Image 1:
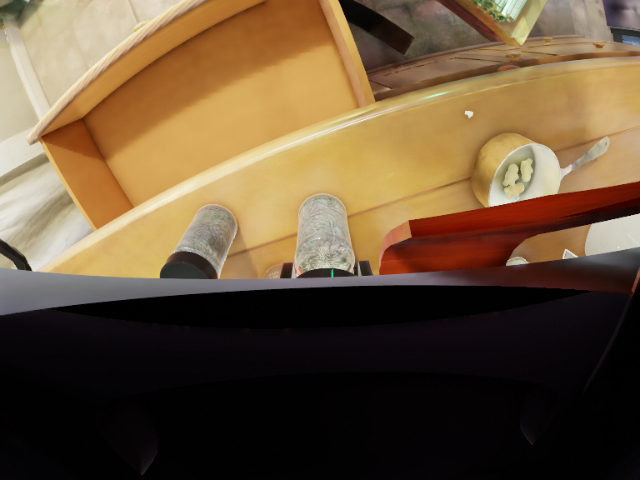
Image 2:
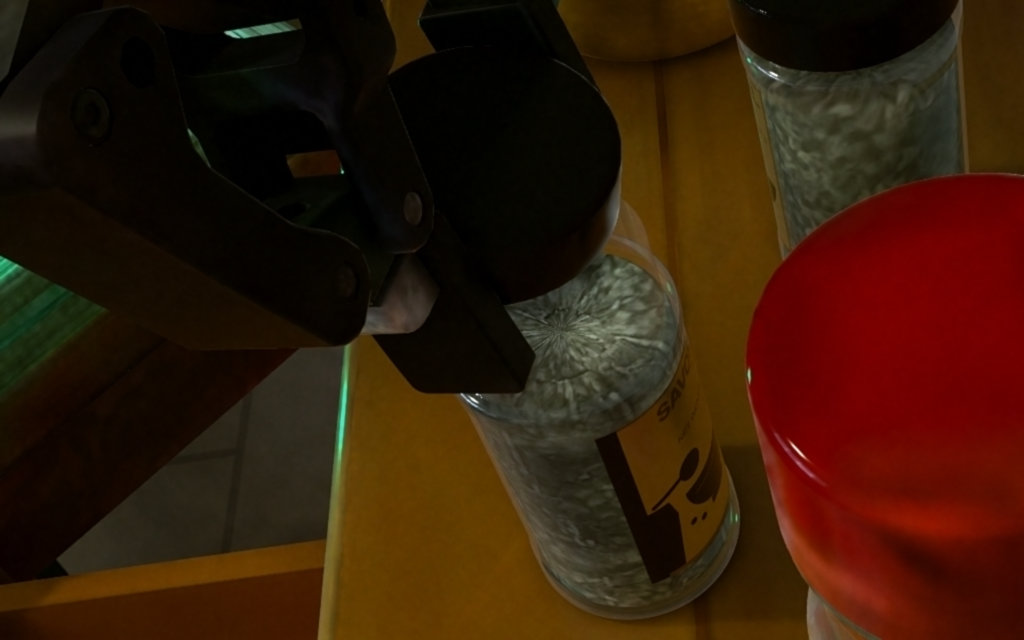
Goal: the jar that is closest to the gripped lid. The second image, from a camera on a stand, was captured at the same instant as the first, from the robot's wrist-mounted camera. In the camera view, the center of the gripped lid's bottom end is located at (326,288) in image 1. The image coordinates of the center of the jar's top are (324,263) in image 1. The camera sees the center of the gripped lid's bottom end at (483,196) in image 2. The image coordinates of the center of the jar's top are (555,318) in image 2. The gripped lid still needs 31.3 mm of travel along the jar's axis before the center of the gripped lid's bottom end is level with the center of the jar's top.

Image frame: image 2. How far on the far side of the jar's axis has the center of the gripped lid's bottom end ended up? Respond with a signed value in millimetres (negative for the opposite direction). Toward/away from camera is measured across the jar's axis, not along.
3

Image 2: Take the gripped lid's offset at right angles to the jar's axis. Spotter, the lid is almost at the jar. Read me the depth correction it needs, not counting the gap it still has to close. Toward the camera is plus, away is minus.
+3 mm

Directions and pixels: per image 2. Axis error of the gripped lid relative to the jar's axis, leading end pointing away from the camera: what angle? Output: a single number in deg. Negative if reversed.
9

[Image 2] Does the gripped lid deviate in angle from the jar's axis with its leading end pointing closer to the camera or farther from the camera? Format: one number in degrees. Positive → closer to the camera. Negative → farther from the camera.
-9

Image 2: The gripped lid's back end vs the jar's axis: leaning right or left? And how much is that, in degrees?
Right, 12°

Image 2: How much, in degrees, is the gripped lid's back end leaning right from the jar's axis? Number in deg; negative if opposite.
12
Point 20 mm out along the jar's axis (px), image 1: (325,281)
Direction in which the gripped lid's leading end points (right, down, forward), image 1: [-0.01, -0.75, 0.66]
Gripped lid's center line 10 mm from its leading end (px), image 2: (481,156)
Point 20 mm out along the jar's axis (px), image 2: (526,245)
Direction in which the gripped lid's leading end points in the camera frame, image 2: [0.02, 0.56, 0.83]
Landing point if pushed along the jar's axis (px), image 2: (531,314)
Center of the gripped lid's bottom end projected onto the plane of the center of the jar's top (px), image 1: (325,258)

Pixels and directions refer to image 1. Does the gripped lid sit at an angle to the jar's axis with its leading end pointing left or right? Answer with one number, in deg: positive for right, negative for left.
1

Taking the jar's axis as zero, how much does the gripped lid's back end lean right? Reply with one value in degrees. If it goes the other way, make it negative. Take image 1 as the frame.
-1

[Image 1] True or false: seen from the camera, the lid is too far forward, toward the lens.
True
